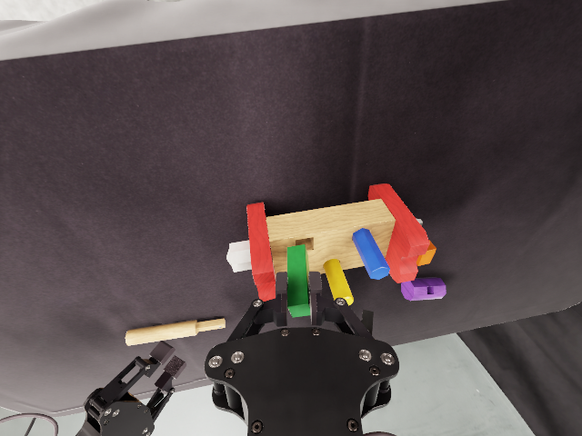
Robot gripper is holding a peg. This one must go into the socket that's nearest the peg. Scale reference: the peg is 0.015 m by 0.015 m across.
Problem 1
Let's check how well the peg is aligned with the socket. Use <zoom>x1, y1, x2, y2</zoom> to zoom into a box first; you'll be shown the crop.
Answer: <zoom>250, 210, 350, 310</zoom>
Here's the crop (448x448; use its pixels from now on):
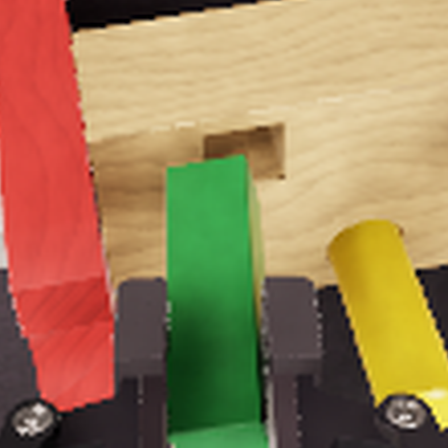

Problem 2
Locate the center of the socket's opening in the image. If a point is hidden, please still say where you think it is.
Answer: [244, 158]

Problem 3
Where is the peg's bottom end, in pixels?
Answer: [213, 184]

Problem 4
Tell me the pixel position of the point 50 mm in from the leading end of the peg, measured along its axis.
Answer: [223, 432]

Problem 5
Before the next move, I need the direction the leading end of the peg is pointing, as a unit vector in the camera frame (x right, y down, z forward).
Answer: [-0.01, -0.67, 0.74]

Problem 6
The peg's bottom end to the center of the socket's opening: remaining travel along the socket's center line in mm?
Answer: 6.4 mm

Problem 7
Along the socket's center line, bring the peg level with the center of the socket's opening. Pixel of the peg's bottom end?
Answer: [207, 158]

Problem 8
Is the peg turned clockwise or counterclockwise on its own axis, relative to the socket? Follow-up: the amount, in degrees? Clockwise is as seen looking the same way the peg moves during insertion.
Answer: counterclockwise, 10 degrees

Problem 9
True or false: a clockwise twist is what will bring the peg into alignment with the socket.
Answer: True

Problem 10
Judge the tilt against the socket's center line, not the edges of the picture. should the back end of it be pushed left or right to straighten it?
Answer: right

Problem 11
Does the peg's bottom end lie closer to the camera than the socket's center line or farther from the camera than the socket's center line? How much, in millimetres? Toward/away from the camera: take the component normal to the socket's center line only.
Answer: closer, 2.7 mm

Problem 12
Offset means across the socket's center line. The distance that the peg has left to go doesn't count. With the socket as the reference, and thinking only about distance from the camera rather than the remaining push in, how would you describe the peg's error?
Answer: Closer to the camera than the target

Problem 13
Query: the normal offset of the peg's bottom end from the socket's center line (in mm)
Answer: 7.4 mm
